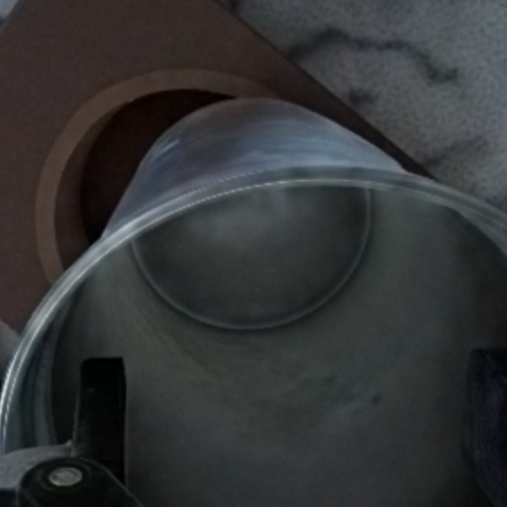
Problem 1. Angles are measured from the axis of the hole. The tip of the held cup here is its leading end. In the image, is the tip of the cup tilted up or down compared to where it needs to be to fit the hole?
up
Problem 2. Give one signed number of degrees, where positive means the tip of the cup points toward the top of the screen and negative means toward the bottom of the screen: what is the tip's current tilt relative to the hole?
9
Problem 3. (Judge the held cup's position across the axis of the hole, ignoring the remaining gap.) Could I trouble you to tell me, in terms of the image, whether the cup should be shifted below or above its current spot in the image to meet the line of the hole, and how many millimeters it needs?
Below, 4.4 mm
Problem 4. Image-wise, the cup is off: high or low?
High
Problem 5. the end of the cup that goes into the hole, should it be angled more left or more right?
right
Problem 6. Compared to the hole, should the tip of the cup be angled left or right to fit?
Right.
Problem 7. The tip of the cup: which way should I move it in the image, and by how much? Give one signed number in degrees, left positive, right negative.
-6°
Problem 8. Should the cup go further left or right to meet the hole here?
left
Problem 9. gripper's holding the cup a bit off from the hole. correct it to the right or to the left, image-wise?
to the left
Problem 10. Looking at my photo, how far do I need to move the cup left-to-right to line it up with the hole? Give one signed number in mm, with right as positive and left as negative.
-17.6 mm
